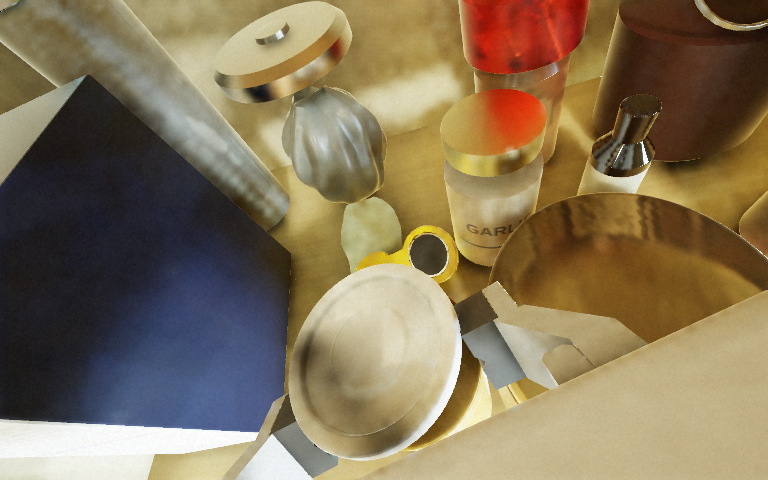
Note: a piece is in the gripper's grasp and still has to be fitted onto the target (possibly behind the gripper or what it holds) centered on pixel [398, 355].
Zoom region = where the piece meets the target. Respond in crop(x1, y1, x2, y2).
crop(200, 160, 520, 480)
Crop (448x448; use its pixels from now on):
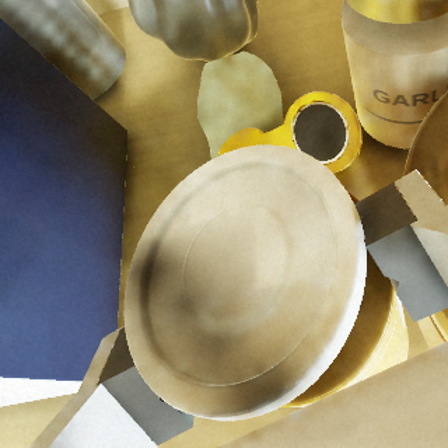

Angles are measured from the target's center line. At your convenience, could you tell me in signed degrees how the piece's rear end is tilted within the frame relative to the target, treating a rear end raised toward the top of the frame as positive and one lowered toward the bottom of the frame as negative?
+7°

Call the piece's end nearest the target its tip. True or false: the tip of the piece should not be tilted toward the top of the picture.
False

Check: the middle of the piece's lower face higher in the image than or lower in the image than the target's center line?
lower

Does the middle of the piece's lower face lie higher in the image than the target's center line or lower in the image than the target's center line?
lower

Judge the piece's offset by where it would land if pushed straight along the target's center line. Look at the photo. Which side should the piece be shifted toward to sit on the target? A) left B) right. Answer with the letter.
B

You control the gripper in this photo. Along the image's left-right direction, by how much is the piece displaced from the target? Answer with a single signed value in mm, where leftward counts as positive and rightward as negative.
+3.5 mm

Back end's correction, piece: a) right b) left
a

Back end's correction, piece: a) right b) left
a
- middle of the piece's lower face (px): (241, 265)
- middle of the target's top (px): (277, 273)
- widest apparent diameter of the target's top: 237 px
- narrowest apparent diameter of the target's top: 217 px
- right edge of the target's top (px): (393, 264)
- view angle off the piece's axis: 37°
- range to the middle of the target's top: 10.3 cm
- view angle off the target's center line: 20°
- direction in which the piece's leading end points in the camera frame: [0.47, 0.58, 0.67]
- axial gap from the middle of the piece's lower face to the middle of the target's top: 13.8 mm
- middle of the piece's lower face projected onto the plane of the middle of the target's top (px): (261, 281)
